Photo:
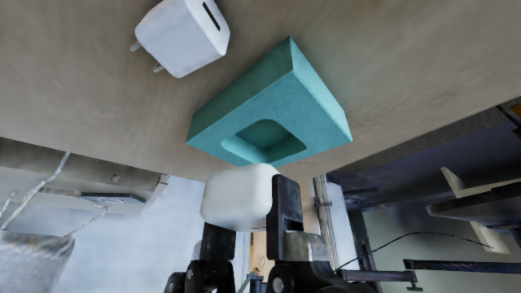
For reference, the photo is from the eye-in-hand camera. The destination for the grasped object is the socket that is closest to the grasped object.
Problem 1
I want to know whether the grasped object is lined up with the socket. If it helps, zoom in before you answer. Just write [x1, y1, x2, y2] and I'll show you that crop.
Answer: [180, 90, 380, 290]
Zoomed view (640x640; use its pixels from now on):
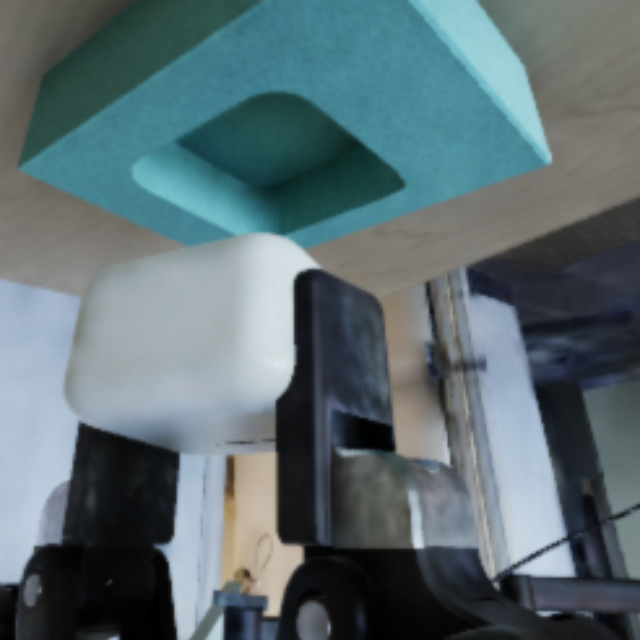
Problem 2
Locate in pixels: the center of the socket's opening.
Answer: (266, 180)
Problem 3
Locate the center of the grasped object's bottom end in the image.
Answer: (232, 285)
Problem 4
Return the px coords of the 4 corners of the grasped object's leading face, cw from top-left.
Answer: (89, 263), (277, 218), (361, 304), (201, 330)
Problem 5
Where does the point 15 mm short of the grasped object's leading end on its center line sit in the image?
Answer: (228, 358)
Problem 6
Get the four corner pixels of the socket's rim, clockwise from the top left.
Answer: (114, 173), (282, 78), (416, 186), (256, 245)
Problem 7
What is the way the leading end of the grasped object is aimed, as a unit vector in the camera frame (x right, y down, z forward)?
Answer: [0.03, -0.83, 0.56]
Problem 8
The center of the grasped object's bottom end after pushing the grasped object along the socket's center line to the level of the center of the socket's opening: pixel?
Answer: (236, 174)
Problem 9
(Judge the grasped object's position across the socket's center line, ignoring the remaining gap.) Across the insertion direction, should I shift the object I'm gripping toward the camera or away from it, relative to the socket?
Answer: I should shift it away from the camera.
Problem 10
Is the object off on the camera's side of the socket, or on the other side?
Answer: the camera's side
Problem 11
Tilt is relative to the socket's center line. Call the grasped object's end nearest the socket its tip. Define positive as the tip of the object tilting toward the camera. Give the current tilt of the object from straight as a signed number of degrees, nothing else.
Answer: -2
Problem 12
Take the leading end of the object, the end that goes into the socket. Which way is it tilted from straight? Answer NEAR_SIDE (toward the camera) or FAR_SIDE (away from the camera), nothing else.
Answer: FAR_SIDE
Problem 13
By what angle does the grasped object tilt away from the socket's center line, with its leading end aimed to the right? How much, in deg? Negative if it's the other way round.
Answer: 1
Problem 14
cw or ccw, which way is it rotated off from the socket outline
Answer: cw
